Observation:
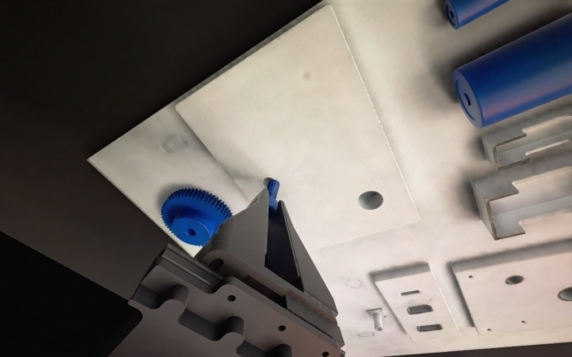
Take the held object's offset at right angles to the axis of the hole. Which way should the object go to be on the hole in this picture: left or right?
left

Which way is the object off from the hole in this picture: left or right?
right

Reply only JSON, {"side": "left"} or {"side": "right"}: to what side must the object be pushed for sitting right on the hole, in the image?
{"side": "left"}
